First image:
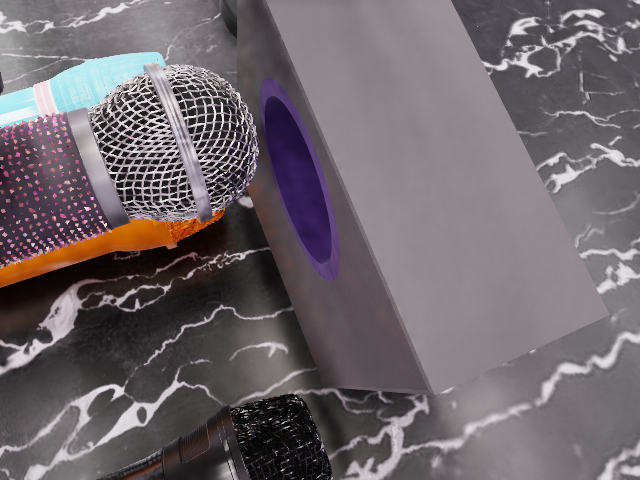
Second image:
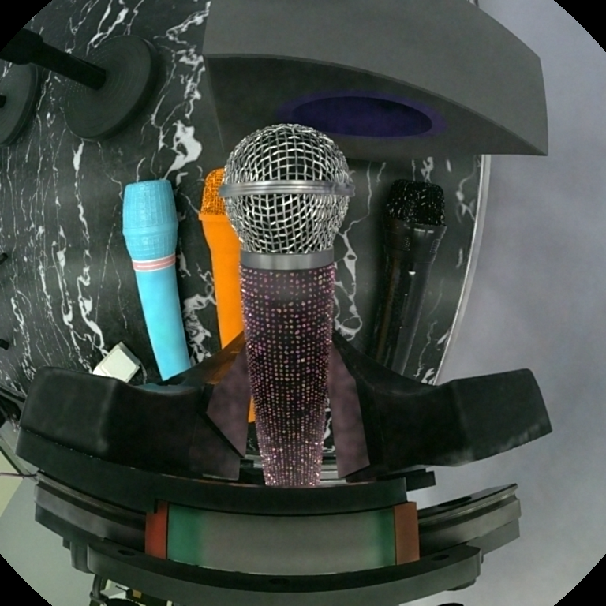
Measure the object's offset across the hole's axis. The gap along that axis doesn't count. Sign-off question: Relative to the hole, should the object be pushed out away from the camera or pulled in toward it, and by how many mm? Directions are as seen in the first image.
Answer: In toward the camera, 18 mm

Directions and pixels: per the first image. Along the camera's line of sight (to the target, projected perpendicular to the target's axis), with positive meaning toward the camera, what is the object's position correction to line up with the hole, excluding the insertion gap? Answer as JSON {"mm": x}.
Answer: {"mm": 18}

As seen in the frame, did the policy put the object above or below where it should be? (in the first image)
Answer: Above
